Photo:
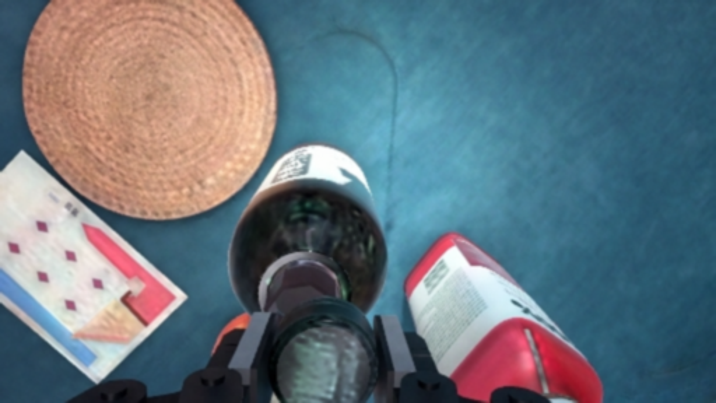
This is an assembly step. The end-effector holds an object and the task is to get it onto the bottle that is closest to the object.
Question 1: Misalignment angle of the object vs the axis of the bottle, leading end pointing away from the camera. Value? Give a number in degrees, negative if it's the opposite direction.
7

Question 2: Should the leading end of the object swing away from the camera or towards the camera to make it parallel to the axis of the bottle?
Towards

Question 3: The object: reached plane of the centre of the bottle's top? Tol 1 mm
No

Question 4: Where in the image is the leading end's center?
[324, 343]

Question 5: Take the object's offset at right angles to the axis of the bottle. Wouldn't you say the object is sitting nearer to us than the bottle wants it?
No

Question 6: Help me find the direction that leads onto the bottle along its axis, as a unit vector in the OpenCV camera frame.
[-0.05, -0.22, 0.97]

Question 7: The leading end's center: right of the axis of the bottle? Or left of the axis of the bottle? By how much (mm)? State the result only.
Right, 7.3 mm

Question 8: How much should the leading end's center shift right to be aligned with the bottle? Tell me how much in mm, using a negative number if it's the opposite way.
-7.3

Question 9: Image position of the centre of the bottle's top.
[302, 317]

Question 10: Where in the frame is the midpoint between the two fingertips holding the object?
[324, 353]

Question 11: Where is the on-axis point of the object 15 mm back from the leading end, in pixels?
[324, 365]

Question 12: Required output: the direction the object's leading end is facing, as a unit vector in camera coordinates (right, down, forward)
[-0.05, -0.10, 0.99]

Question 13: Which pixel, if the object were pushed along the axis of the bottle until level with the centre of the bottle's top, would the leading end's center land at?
[325, 330]

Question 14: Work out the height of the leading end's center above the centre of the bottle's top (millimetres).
8.3 mm

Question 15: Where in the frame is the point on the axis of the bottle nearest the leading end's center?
[300, 330]

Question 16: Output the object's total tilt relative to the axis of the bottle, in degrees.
7°
